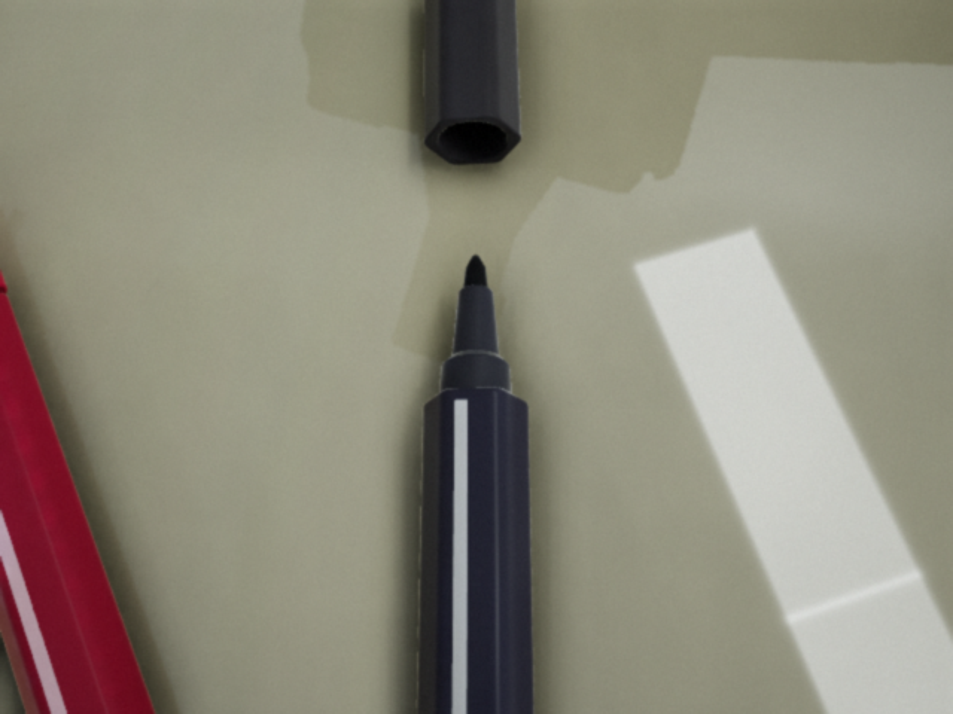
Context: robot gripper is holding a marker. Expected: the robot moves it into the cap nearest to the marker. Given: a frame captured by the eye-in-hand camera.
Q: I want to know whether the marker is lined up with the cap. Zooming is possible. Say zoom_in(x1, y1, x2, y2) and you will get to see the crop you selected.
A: zoom_in(220, 10, 790, 580)
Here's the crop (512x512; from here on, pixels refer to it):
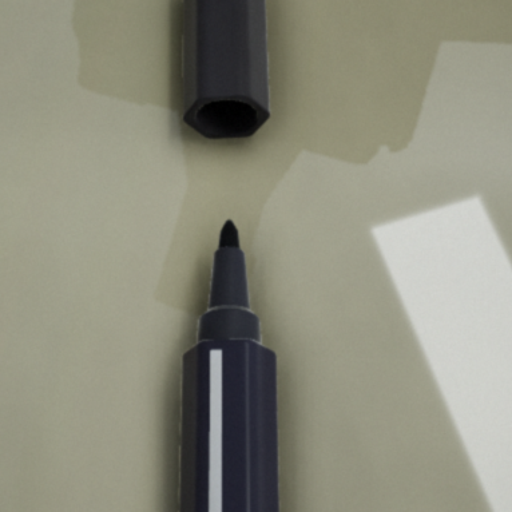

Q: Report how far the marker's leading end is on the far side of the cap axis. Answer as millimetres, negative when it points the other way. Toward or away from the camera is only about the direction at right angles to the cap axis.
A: -2.4

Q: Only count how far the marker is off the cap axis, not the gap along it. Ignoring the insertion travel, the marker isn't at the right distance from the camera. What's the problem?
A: It's too close to the camera.
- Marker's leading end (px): [229, 219]
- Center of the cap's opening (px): [226, 118]
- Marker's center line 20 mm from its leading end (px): [229, 372]
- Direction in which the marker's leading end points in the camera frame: [0.00, -0.92, 0.38]
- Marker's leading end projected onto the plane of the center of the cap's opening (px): [226, 108]
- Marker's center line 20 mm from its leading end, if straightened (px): [232, 373]
